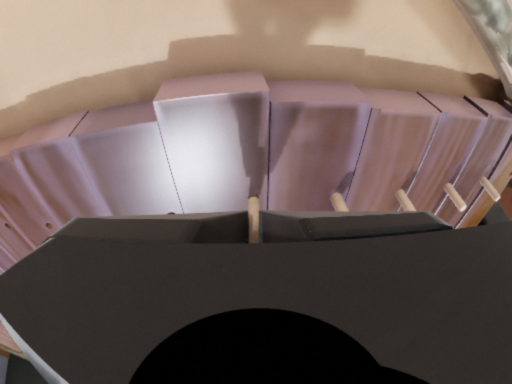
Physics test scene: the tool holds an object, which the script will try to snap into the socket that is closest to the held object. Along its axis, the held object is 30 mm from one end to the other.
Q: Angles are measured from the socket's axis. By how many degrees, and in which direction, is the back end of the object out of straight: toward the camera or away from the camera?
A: 3°, toward the camera
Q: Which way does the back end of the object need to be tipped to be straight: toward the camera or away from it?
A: The back end needs to be tipped away from the camera.
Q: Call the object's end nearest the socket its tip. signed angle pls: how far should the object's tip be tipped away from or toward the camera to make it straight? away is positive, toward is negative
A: -3°
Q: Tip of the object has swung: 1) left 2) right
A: 2
